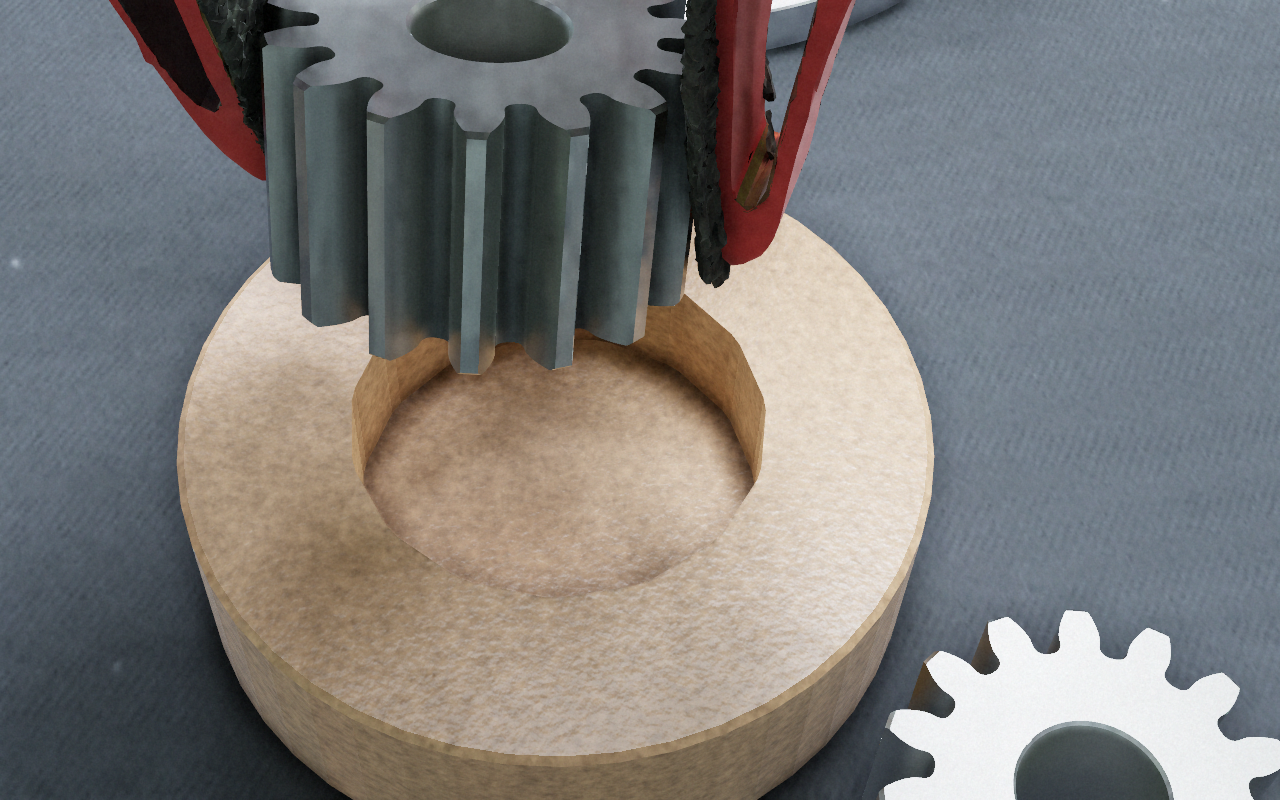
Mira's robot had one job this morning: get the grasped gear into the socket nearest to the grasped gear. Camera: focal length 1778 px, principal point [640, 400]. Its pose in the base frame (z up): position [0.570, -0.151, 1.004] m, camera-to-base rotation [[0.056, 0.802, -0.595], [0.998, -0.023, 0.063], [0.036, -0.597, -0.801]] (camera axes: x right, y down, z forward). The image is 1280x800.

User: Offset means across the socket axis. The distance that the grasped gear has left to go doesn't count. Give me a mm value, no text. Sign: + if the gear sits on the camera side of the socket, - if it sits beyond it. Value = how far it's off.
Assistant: -1

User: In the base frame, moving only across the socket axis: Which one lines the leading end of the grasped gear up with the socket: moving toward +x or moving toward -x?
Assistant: +x

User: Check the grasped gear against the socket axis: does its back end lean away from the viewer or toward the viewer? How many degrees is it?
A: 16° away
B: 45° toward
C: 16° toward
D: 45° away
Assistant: A

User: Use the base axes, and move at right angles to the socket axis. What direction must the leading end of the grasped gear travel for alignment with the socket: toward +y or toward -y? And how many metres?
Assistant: +y, 0.008 m

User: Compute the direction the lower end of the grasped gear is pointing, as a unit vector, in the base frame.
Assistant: [0.27, -0.06, -0.96]

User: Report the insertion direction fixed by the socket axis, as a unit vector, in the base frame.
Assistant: [0.00, 0.00, -1.00]

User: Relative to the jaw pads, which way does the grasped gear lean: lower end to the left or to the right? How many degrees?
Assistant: 0°

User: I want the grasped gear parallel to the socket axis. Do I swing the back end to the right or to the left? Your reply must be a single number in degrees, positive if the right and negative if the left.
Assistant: -4

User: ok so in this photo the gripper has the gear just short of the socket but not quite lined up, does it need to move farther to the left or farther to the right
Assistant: farther to the right

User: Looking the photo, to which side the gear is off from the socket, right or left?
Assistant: Left
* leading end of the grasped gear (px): [481, 252]
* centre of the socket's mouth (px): [559, 416]
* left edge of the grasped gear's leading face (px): [269, 245]
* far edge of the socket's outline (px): [552, 259]
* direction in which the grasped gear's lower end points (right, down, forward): [-0.08, 0.79, 0.60]
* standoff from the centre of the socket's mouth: 0.028 m
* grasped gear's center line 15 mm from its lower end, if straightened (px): [476, 148]
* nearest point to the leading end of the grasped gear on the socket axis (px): [559, 257]
